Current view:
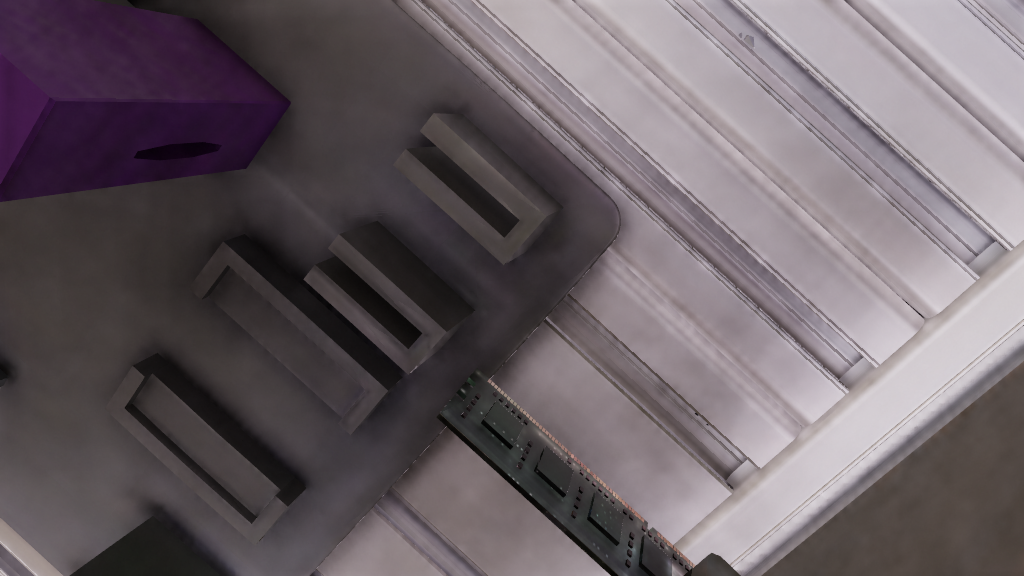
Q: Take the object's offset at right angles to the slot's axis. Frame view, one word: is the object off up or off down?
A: up
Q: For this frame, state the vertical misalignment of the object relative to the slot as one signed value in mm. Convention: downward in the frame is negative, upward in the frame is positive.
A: +1.2 mm
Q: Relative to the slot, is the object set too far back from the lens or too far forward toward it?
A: Too far forward toward the lens, 3.0 mm.
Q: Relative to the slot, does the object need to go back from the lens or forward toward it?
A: Back from the lens, 3.0 mm.
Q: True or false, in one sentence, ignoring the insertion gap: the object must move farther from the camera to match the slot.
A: True, it must move farther from the camera.
